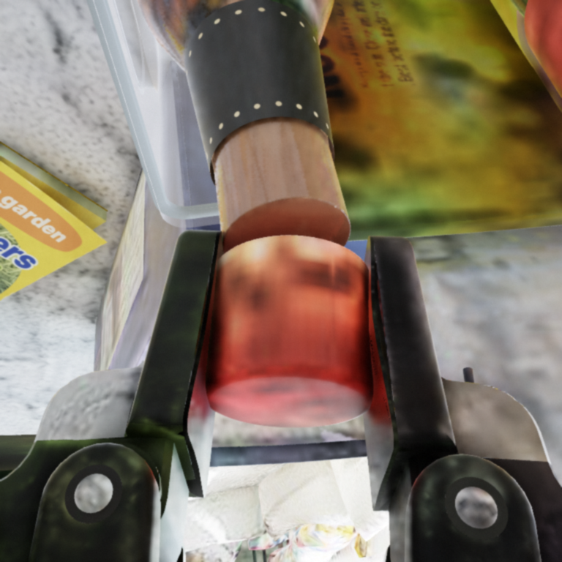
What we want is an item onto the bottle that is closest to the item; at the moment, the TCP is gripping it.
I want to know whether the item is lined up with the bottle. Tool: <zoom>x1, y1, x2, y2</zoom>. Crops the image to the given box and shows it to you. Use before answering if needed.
<zoom>150, 130, 440, 420</zoom>
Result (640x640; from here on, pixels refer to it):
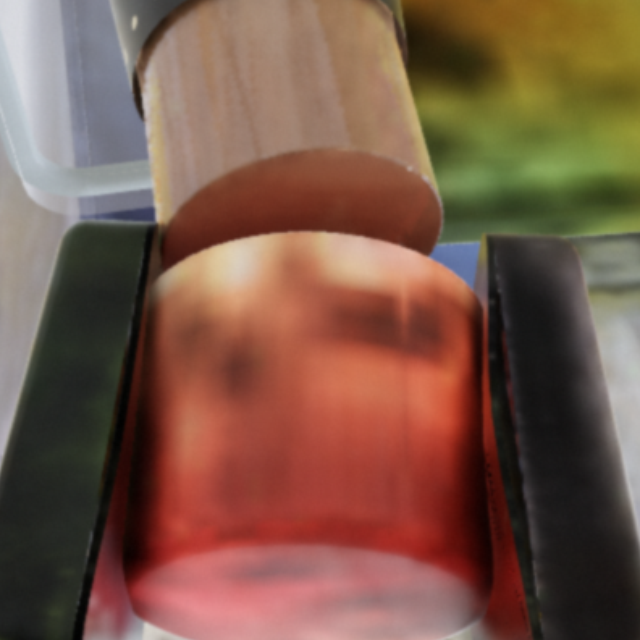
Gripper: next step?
Tilt the item's rear end 10° to the right, pivoting on its leading end. Shift the item 0.7 mm to the right and 3.2 mm nearer to the camera. Then push it straight on.
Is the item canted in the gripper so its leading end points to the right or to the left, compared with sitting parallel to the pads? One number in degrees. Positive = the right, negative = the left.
0
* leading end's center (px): [311, 332]
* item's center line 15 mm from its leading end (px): [306, 522]
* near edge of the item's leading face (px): [290, 230]
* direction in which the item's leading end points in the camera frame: [0.03, -0.86, 0.51]
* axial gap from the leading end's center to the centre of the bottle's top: 5.6 mm
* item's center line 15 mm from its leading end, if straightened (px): [346, 518]
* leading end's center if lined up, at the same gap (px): [315, 307]
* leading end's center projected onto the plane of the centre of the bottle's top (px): [299, 271]
